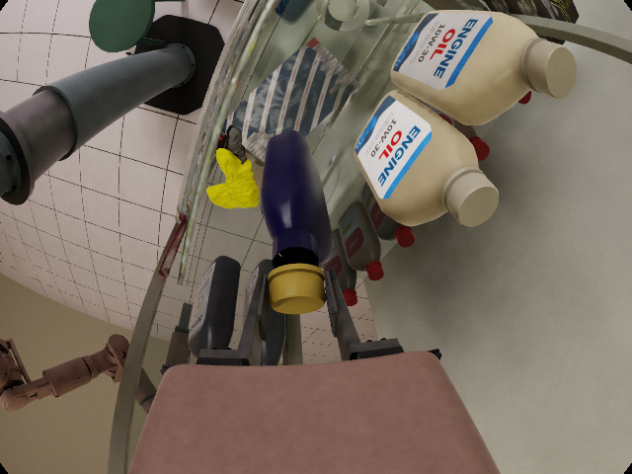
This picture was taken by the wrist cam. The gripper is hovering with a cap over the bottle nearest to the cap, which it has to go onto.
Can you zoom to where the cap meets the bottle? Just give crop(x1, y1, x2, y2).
crop(250, 220, 350, 320)
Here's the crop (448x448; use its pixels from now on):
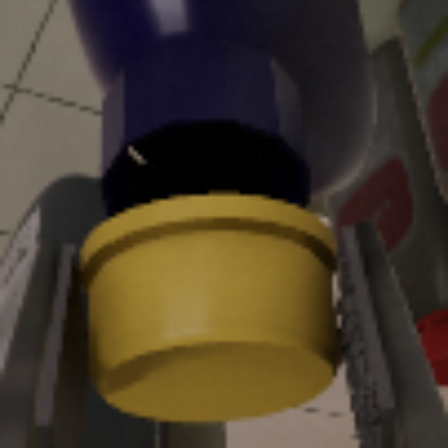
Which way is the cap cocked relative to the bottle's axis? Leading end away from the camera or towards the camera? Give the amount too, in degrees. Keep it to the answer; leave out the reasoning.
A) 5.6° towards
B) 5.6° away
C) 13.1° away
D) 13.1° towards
D
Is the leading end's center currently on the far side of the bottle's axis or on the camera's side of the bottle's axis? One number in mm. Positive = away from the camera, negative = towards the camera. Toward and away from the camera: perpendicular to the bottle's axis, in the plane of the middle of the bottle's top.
0.2
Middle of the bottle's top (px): (206, 193)
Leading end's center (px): (208, 256)
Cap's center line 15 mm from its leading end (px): (213, 333)
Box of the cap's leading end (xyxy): [80, 194, 335, 307]
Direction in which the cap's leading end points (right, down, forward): [-0.09, -0.82, 0.56]
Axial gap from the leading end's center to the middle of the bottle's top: 15.0 mm
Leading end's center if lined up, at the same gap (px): (209, 255)
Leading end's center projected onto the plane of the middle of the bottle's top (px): (204, 194)
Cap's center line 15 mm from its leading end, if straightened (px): (212, 323)
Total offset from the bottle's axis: 0.3 mm
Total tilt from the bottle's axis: 13.1°
